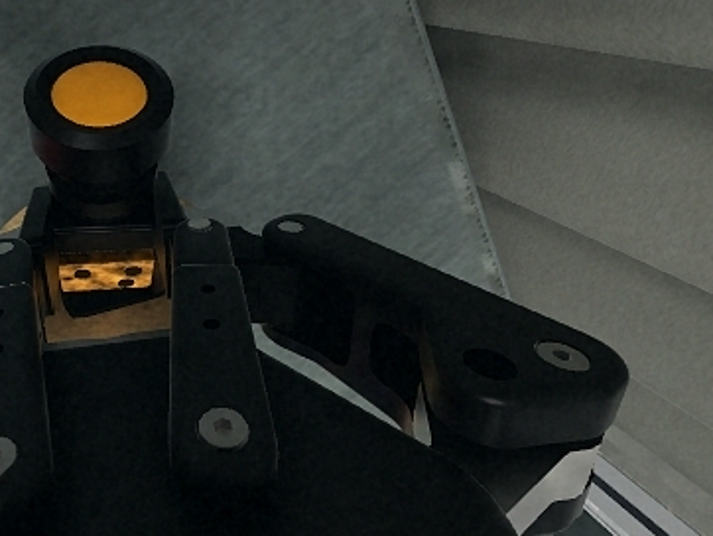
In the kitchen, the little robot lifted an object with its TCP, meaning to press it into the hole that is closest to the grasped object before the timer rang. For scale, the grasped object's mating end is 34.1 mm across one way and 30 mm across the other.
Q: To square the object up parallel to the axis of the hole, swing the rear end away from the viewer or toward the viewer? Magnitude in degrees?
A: 13° away
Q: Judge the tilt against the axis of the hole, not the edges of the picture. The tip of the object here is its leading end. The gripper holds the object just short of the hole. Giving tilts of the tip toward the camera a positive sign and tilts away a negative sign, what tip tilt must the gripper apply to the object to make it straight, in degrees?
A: +13°
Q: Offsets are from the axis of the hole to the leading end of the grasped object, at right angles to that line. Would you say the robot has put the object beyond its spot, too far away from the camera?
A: No
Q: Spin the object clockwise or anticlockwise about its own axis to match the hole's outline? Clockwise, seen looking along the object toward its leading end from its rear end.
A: anticlockwise
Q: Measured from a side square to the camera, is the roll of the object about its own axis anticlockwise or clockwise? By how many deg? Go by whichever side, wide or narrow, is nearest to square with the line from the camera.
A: 1° anticlockwise
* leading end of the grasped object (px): [104, 244]
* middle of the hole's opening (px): [106, 261]
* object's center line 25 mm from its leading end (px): [103, 202]
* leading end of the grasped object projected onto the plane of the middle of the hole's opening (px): [106, 272]
